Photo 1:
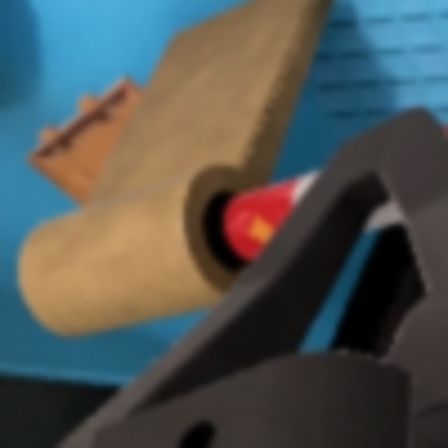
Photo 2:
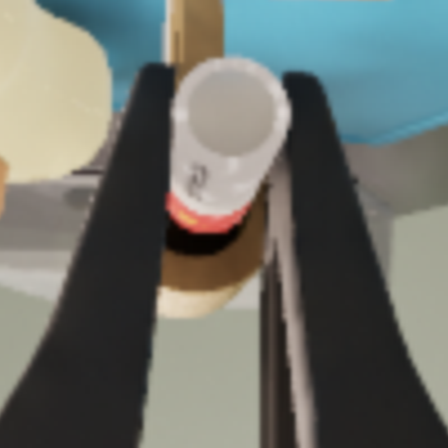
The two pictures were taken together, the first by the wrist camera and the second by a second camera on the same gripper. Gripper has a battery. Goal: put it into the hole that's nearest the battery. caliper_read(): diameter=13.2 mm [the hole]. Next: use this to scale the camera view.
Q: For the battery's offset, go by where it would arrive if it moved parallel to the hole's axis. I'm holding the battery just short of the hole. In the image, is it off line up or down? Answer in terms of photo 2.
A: up
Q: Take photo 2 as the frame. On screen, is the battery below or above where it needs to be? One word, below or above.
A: above
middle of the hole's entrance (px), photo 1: (232, 231)
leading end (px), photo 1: (240, 230)
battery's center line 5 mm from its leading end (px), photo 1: (264, 223)
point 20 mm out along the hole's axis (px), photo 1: (330, 203)
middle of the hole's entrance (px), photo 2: (196, 201)
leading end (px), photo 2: (207, 191)
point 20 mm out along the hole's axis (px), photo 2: (205, 173)
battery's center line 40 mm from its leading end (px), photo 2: (228, 121)
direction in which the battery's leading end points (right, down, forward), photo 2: [-0.08, 0.27, 0.96]
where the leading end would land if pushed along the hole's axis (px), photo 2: (207, 191)
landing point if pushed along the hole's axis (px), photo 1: (239, 230)
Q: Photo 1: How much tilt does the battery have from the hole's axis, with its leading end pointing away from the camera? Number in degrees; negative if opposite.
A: -0.1
